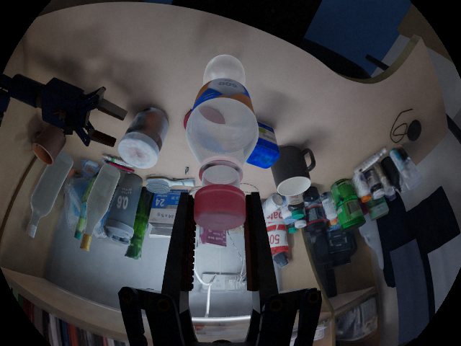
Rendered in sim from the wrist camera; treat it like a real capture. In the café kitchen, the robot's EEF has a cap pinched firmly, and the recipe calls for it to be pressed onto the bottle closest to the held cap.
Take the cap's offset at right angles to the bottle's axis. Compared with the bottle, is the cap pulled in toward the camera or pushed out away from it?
Pulled in
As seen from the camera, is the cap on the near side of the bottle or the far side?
near
